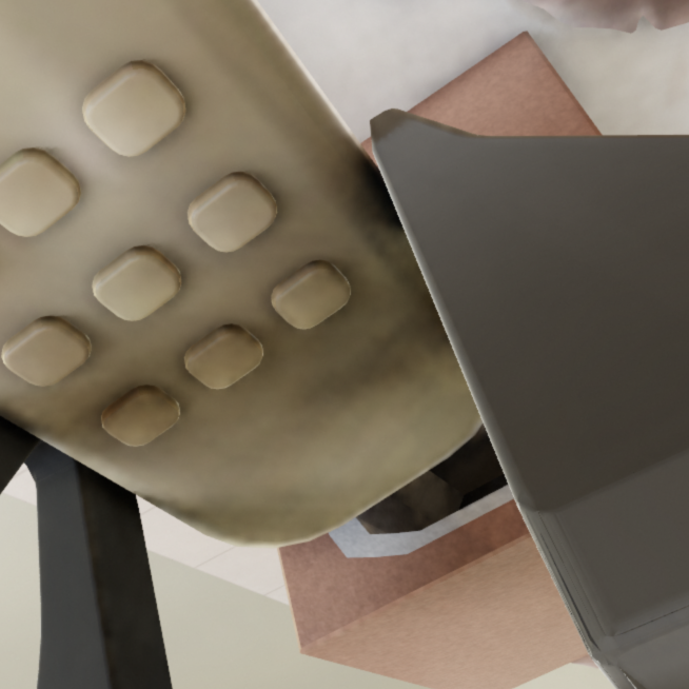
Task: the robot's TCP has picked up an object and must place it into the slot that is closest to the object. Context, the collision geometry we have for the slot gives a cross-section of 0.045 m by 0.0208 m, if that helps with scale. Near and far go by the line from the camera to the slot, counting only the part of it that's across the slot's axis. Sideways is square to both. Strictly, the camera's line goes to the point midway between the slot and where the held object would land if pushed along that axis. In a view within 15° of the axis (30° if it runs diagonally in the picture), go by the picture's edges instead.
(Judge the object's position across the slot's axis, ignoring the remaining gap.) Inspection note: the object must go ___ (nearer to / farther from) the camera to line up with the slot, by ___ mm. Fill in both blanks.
Nearer to, 2.8 mm

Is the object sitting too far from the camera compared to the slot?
Yes

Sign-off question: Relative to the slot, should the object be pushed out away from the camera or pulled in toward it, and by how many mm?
In toward the camera, 2.8 mm

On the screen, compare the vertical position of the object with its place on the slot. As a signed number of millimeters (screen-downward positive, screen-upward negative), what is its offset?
+12.0 mm

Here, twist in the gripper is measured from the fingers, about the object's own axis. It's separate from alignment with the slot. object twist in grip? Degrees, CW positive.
-5°

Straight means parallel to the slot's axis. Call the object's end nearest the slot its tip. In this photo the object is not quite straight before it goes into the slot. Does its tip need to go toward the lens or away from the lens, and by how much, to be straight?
Away from the lens, 7°

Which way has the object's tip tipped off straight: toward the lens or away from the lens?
Toward the lens, by 7°.

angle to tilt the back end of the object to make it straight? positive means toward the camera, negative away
+7°

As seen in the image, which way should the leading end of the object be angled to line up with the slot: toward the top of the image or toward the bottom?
top

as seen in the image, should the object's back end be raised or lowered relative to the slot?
it should be lowered.

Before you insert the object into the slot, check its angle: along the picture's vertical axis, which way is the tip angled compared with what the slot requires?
Down

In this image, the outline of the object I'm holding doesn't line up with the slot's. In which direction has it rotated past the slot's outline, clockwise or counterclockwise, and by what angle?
Counterclockwise, 6°.
